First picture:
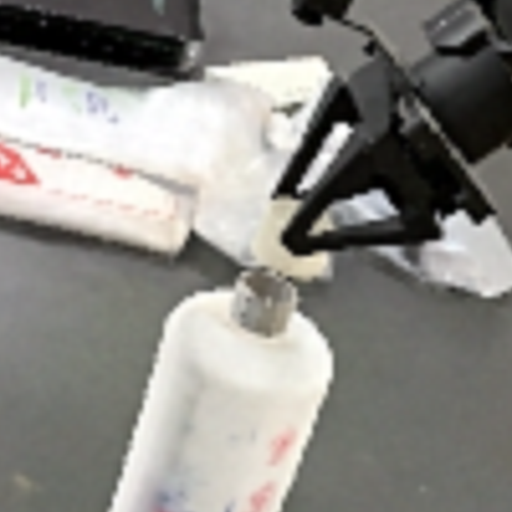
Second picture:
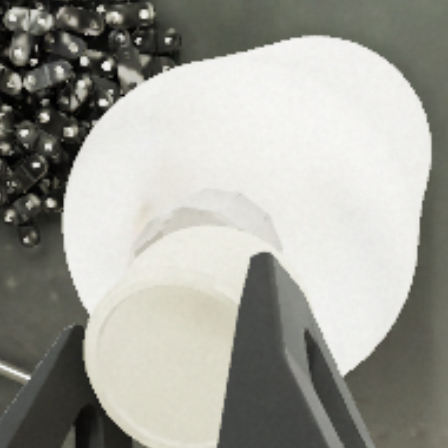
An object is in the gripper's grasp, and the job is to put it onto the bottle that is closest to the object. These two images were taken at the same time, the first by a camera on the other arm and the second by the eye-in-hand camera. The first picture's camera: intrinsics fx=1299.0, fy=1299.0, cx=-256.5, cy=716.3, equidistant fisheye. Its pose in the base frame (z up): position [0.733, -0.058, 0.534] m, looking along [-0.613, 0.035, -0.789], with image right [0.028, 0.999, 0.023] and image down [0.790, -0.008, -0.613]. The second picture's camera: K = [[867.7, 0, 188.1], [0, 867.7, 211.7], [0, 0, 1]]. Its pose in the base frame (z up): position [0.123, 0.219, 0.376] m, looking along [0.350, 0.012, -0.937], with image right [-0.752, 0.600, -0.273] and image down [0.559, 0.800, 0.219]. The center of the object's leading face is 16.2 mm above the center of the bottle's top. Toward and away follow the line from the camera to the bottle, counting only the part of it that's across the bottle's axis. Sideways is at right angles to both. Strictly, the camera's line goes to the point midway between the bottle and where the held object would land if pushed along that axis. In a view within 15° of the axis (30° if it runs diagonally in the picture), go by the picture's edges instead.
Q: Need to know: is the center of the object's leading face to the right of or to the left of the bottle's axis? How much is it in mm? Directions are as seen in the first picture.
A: 4.6 mm right
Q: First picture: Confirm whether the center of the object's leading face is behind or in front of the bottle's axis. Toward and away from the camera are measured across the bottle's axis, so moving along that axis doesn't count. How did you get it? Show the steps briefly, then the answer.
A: The first picture: leading end at [287, 257], bottle at [268, 287]
The second picture: leading end at [216, 318], bottle at [194, 277]
Let g be the gap along the axis, d the offset away from the first picture's camera, and s the offset to the right in the first picture
s ≈ 4.6 mm
In the first picture it looks 18.2 mm out along the axis: 0.88 g + 0.48 d = 18.2
In the second picture it looks 3.1 mm out along the axis: 0.39 g - 0.7 d + 0.59 s = 3.1
Solving: g = 16.1 mm, d = 8.4 mm
=> Behind
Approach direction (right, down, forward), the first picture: [-0.02, 0.61, 0.79]
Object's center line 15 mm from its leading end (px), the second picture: [195, 346]
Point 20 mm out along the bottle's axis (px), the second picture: [168, 306]
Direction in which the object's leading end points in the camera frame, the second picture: [0.30, -0.23, 0.93]
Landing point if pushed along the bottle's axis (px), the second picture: [234, 294]
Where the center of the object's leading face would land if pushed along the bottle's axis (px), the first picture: [279, 283]
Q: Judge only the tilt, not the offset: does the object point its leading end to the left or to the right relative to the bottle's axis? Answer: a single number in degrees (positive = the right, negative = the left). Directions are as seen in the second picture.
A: +1
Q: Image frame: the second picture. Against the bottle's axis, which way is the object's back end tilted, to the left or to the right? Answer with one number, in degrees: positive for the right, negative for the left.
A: -1
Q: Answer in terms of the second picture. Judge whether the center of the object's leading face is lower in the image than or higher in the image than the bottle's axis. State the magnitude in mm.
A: 3.1 mm lower
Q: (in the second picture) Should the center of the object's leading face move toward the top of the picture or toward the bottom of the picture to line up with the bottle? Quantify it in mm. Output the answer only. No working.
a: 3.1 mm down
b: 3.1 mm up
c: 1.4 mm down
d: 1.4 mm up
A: b
